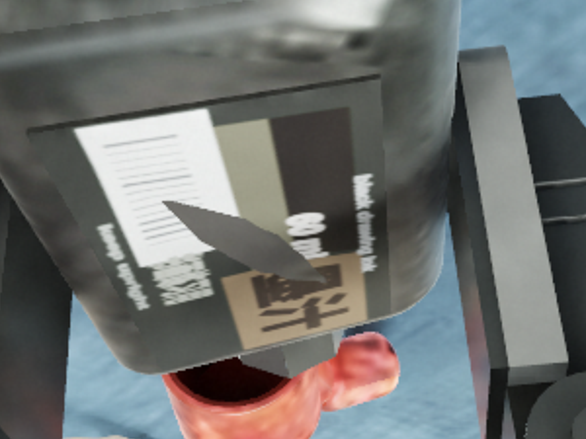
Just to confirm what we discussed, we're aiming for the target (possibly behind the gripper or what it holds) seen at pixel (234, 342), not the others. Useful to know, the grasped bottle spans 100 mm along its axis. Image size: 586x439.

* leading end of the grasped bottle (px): [286, 316]
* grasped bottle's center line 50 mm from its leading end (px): [247, 161]
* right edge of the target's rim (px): [301, 326]
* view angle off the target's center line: 31.3°
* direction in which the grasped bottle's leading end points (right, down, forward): [0.10, 0.46, 0.88]
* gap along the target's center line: 5.0 mm
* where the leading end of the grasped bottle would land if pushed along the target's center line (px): [289, 333]
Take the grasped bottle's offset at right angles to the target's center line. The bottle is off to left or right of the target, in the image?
Right
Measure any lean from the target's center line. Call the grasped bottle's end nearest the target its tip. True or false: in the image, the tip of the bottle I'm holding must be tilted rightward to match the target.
False
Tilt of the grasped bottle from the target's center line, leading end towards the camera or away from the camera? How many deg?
away, 9.9°
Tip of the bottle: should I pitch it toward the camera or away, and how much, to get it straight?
Toward, 9.9°
